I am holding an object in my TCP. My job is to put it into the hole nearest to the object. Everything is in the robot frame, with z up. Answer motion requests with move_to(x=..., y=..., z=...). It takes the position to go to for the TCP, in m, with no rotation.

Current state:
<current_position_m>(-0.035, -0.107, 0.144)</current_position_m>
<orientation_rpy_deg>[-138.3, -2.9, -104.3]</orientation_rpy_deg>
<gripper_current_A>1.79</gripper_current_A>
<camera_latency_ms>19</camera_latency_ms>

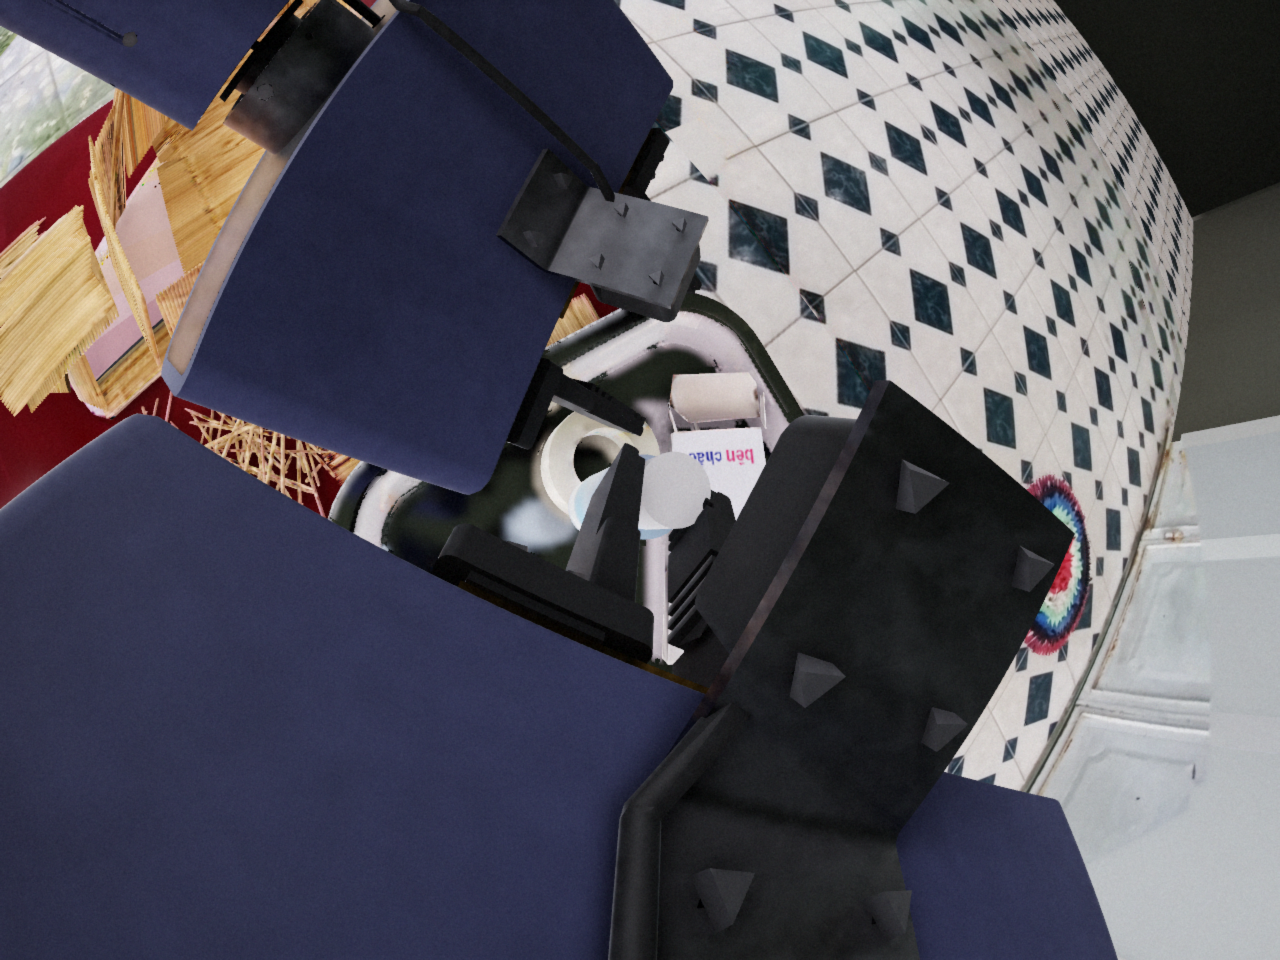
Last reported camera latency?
19 ms

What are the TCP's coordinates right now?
(-0.035, -0.107, 0.144)
